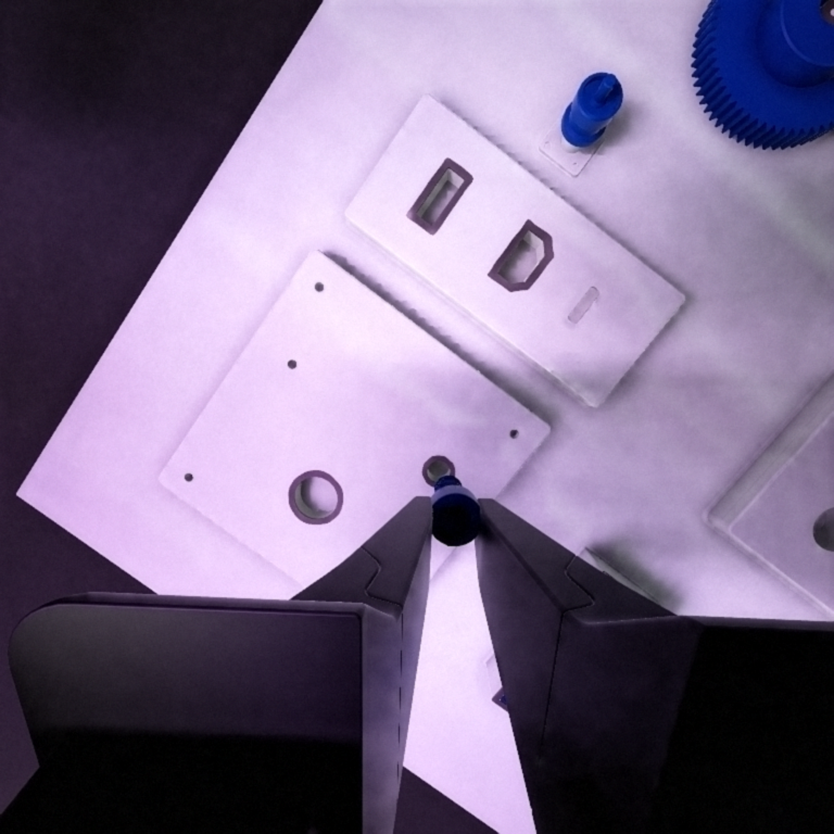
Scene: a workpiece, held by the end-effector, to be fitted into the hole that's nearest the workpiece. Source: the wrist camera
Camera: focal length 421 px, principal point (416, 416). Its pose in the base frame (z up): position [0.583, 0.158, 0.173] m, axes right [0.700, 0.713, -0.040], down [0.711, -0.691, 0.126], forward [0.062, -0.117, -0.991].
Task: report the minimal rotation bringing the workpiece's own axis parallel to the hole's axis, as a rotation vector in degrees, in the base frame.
[2, 0, 0]
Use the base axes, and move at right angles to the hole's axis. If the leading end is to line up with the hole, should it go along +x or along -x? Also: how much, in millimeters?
1.2 mm +x
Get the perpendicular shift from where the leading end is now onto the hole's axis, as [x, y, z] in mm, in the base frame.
[1.2, -4.6, 0.0]
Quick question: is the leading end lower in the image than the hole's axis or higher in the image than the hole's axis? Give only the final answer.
higher
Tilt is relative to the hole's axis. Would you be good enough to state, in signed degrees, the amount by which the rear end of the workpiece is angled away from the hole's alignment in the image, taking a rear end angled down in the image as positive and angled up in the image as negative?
-2°
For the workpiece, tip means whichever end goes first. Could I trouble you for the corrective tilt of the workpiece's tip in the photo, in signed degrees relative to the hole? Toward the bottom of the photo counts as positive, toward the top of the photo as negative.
-2°
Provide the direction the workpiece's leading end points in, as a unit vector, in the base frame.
[0.00, -0.04, -1.00]
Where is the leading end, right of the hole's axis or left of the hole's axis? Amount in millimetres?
2.4 mm right
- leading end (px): (448, 488)
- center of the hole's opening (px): (438, 472)
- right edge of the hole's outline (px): (450, 472)
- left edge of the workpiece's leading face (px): (434, 488)
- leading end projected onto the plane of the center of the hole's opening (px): (445, 461)
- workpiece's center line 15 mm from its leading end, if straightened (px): (450, 505)
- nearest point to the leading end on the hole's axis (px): (440, 501)
